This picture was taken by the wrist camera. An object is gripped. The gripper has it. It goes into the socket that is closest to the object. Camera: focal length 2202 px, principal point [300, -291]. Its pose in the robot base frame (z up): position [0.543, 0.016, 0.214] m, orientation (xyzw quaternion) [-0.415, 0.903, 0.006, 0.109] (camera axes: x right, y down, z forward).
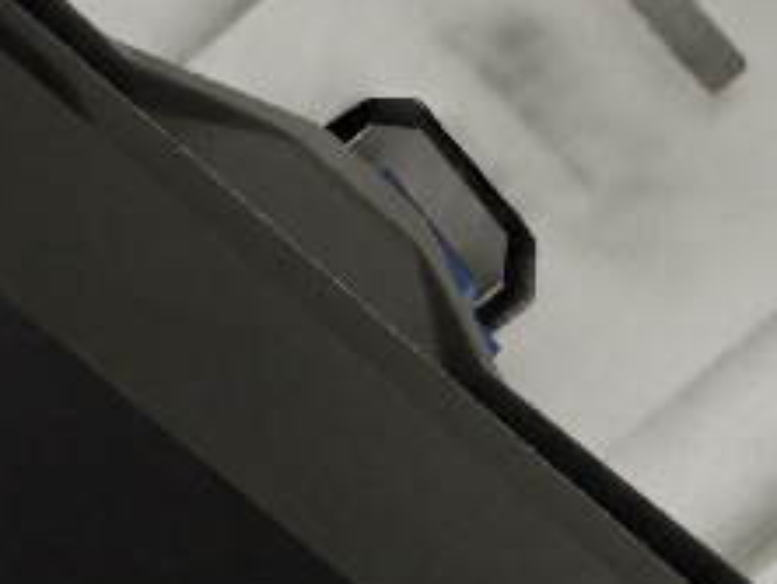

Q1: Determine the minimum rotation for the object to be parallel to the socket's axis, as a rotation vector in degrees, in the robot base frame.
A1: [6, 0, 0]
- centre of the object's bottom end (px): [390, 256]
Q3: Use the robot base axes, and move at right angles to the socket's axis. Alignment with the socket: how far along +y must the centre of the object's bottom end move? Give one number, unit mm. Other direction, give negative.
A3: 0.3
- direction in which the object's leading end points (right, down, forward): [0.29, 0.02, 0.96]
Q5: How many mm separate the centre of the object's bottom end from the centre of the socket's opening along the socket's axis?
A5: Unclear from nearly end-on: probably 12 to 34 mm. A side view would help.
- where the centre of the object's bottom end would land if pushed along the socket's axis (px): [428, 218]
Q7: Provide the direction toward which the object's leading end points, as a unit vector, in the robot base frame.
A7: [-0.01, -0.11, -0.99]
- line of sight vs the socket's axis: 12 deg
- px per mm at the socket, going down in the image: 11.3
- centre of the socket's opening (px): [421, 216]
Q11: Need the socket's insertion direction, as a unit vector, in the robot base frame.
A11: [0.00, 0.00, -1.00]
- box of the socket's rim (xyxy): [315, 126, 506, 325]
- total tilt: 6 deg
